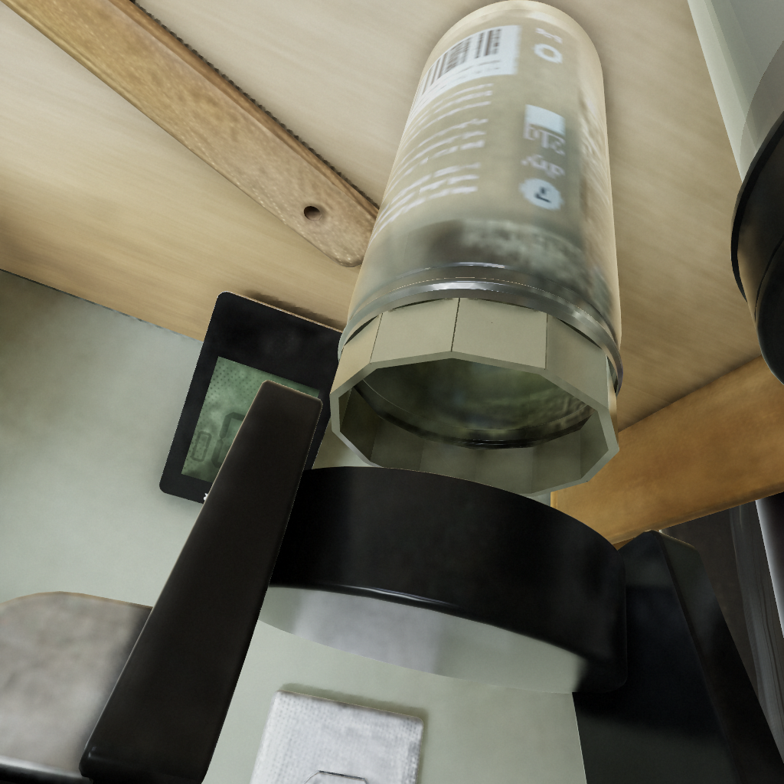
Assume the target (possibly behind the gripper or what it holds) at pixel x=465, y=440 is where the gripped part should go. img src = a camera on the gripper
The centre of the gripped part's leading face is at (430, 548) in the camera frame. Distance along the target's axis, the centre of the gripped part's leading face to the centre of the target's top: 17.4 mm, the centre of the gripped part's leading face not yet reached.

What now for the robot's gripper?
Move the gripped part 3.0 mm right and 1.7 mm to the near side. Then guide it straight on.
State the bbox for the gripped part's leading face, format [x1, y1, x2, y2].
[258, 463, 625, 603]
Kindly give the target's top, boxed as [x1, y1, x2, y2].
[329, 354, 619, 497]
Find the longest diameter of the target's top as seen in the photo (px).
293
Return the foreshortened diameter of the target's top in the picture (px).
140
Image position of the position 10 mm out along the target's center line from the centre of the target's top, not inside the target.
(458, 499)
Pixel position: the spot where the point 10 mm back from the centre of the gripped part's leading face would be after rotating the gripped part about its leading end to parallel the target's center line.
(420, 622)
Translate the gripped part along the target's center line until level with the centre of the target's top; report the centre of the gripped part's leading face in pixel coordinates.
(446, 442)
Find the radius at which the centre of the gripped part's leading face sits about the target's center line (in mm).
3.4
